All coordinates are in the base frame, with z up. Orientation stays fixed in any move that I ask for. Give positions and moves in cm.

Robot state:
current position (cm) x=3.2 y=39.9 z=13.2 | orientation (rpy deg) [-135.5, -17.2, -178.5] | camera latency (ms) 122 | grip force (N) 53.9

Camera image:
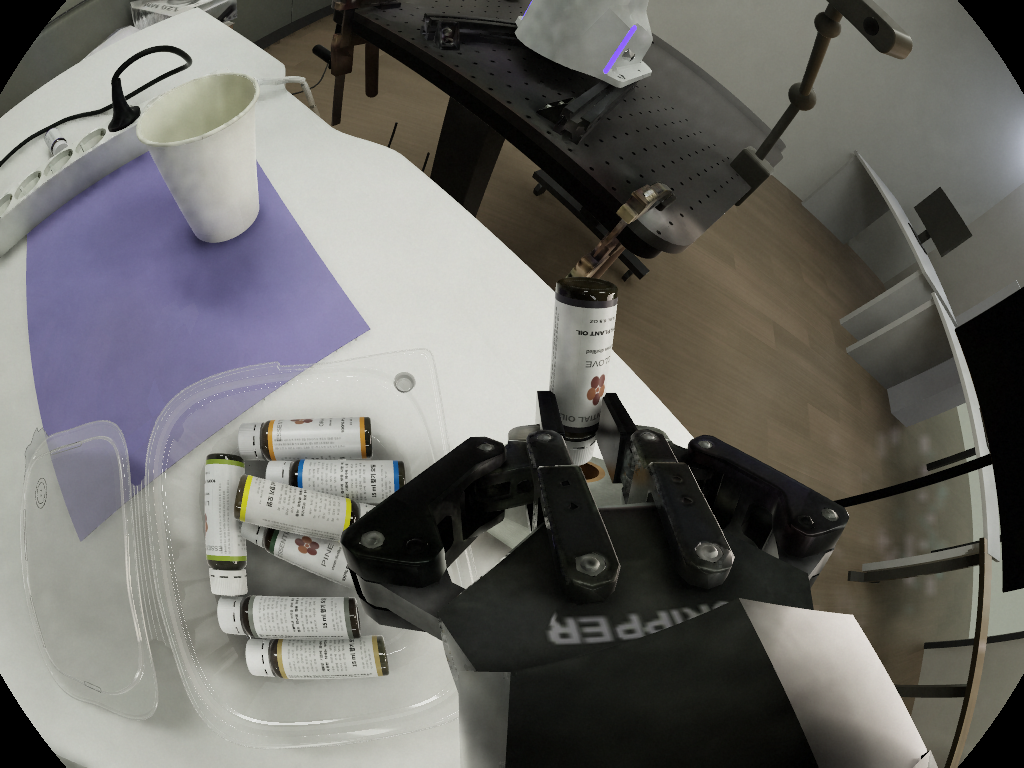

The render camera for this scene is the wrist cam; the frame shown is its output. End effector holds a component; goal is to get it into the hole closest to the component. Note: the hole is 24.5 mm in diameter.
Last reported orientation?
[-135.5, -17.2, -178.5]
